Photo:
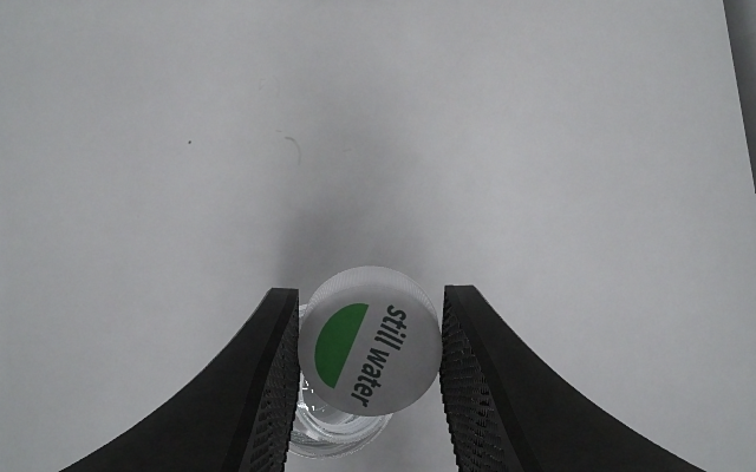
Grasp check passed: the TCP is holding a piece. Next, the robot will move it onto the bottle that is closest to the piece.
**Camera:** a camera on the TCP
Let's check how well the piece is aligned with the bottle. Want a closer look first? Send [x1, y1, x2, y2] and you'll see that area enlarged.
[180, 122, 530, 472]
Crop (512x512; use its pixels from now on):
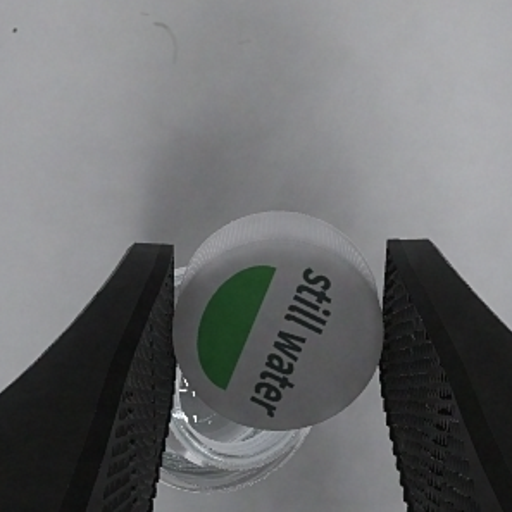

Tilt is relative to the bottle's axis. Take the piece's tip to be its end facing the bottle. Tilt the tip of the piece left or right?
Left

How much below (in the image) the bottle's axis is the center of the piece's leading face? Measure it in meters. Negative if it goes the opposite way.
-0.0142

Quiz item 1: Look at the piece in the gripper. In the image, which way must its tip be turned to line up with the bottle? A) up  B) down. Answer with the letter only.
B

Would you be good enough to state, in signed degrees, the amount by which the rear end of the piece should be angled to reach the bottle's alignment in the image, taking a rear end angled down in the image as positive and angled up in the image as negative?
-27°
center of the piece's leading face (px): (278, 305)
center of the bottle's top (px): (241, 390)
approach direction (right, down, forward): [-0.17, 0.21, 0.96]
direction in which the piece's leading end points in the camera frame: [-0.01, -0.25, 0.97]

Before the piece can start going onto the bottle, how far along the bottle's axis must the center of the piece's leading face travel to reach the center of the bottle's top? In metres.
Hard to tell from nearly end-on: about 0.0100 to 0.0260 m. A look from the side would settle it.
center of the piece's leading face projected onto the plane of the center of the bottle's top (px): (262, 309)
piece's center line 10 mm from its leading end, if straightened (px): (289, 302)
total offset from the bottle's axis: 0.0146 m
